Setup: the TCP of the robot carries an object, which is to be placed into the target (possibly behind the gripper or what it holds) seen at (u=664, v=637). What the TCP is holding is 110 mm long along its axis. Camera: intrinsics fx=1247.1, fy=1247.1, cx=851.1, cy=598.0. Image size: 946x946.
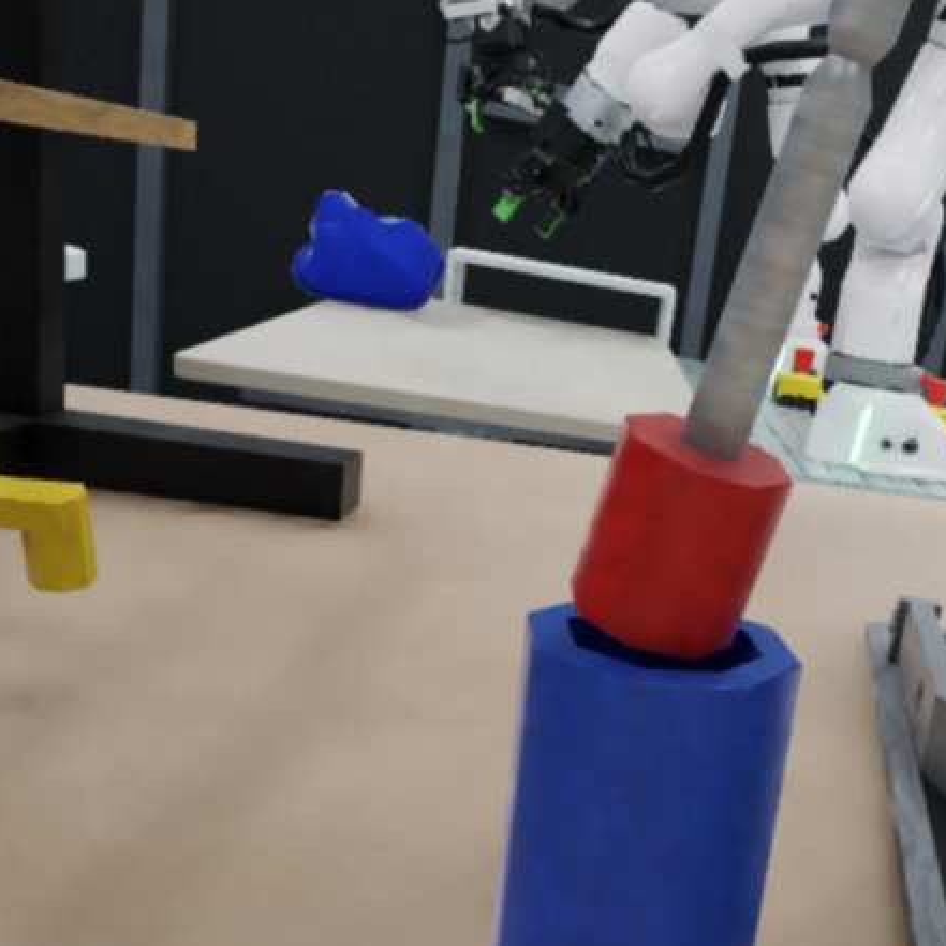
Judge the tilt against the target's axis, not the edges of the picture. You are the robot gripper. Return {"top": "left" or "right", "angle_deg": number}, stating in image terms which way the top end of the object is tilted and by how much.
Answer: {"top": "right", "angle_deg": 11}
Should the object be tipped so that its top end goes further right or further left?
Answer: left
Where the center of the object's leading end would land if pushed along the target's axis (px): (646,639)
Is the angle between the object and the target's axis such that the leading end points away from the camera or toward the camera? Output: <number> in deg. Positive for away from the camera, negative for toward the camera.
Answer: 7
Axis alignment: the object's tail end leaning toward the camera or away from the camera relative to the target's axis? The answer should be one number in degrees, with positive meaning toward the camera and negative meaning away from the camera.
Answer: 7
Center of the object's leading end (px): (649,616)
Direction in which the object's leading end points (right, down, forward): [-0.37, 0.87, 0.34]
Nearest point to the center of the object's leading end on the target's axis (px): (668,614)
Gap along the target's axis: 2.8 mm
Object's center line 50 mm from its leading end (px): (805,183)
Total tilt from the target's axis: 13°
